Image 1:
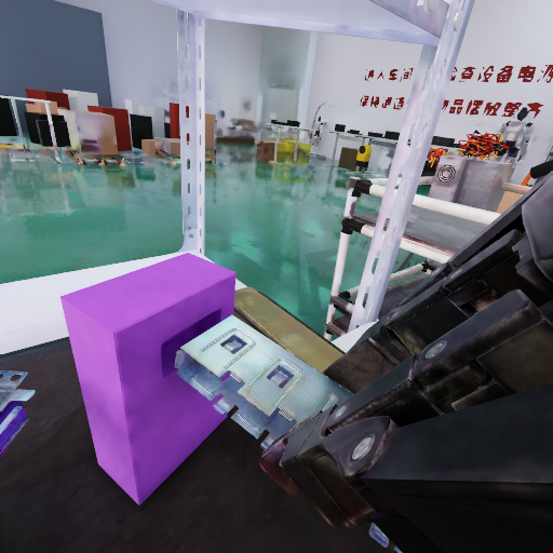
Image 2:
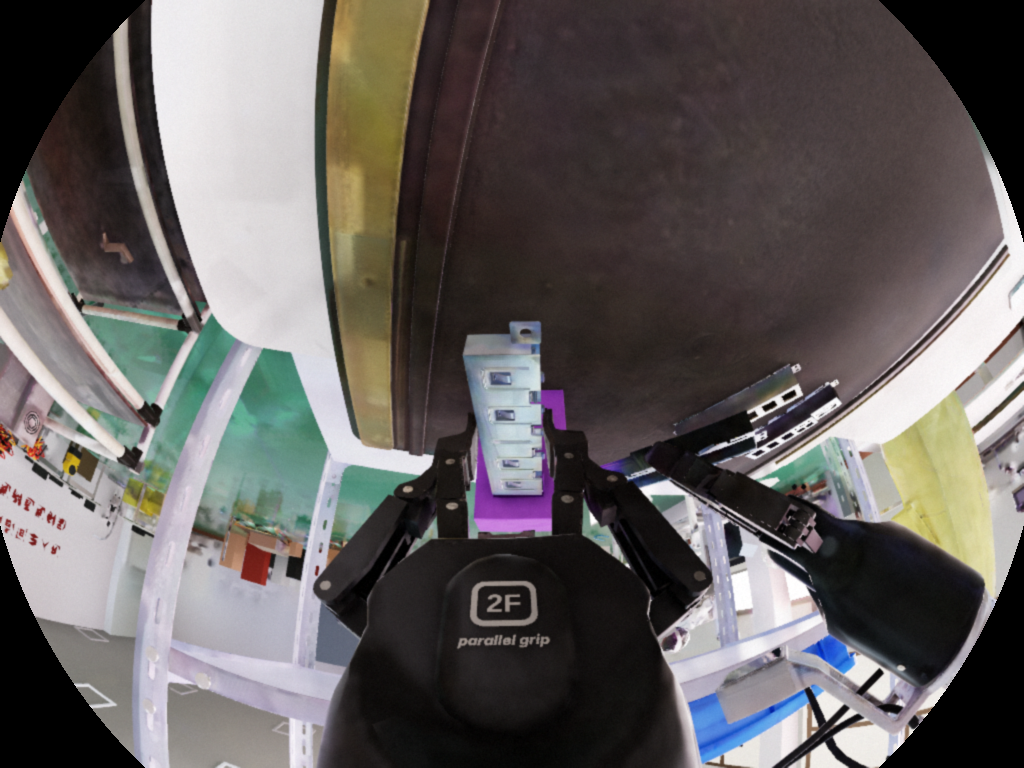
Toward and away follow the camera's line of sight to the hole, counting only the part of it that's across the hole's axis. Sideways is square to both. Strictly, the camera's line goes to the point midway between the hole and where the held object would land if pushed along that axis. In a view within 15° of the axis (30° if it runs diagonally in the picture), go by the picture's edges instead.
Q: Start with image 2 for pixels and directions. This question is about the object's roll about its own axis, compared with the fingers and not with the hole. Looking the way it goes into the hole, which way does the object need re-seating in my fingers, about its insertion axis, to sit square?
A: Counterclockwise
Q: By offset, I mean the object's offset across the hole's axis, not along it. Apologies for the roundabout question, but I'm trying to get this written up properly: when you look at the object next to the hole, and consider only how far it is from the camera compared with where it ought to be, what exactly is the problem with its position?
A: It's too close to the camera
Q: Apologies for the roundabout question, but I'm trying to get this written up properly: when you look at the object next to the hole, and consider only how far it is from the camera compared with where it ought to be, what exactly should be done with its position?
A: Move it farther from the camera
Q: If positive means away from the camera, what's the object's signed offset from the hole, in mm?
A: -3.5 mm
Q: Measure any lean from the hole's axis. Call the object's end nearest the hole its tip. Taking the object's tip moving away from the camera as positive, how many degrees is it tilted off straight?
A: -11°
